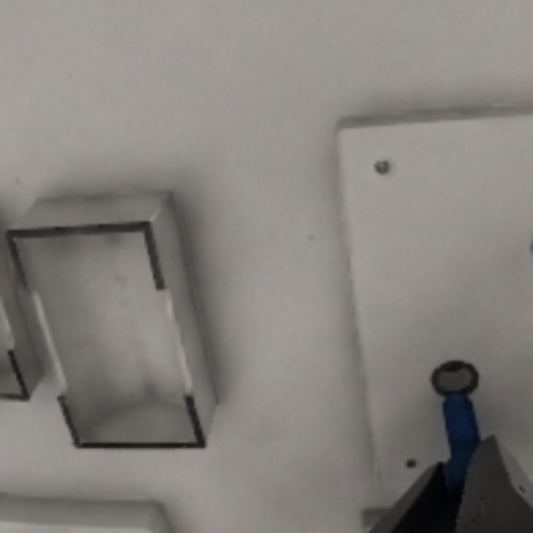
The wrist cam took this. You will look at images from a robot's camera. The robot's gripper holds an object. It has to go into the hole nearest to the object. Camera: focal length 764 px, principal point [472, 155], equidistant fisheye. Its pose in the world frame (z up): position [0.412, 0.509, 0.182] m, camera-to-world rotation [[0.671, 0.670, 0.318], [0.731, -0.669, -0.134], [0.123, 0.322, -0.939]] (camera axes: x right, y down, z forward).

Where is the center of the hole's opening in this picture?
[455, 379]
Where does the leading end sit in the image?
[457, 403]
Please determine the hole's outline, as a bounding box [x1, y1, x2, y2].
[439, 366, 471, 392]
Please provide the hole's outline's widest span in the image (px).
33 px
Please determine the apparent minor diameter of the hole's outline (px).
26 px
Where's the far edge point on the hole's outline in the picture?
[457, 392]
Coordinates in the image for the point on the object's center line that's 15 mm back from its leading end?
[466, 447]
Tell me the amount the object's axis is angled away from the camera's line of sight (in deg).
50°
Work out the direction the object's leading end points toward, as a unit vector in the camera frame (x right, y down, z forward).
[-0.17, -0.50, 0.85]
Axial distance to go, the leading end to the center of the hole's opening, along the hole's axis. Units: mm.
3.7 mm
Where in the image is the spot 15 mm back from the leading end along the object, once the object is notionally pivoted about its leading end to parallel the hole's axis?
[463, 439]
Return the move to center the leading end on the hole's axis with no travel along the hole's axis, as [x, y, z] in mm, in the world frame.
[-4.0, 3.6, 0.0]
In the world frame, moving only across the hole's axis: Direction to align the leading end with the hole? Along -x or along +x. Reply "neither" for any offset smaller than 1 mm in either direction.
-x
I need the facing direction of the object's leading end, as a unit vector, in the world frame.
[-0.18, 0.10, -0.98]
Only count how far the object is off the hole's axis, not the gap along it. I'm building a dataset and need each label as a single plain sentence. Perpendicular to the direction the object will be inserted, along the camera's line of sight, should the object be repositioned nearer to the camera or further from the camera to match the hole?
It should be repositioned nearer to the camera.
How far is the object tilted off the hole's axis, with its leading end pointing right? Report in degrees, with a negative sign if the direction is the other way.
-1
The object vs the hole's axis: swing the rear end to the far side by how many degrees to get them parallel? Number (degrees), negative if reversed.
-12
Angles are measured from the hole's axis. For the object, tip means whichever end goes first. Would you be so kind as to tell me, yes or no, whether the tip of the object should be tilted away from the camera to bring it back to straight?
Yes
